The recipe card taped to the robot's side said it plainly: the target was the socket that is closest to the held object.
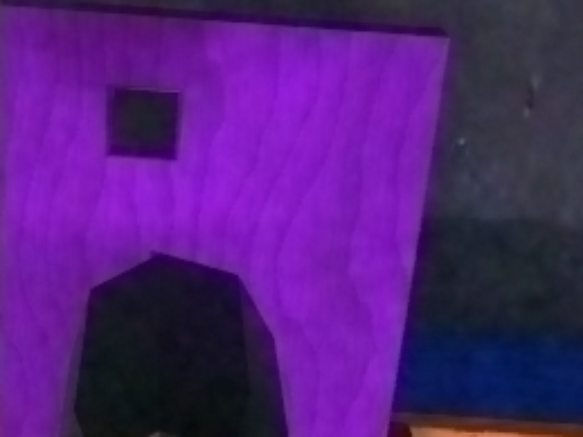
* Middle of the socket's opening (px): (144, 124)
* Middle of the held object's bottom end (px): (172, 277)
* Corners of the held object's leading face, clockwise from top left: (154, 246), (205, 261), (190, 307), (139, 294)
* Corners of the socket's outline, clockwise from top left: (110, 87), (181, 92), (176, 160), (107, 155)
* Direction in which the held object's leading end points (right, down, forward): [0.01, -0.45, 0.89]
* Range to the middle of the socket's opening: 23.1 cm
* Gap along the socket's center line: 28.2 mm
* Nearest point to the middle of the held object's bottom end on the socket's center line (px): (137, 179)
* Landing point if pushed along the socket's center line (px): (174, 214)
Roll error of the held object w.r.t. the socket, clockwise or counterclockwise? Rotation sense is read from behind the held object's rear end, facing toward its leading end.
Clockwise
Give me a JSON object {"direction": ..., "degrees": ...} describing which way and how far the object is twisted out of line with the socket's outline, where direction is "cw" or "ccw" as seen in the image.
{"direction": "cw", "degrees": 12.3}
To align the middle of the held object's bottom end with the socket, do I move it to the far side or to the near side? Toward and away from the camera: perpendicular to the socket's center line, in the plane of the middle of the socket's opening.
Near side
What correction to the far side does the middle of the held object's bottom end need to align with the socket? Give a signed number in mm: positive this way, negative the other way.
-15.3
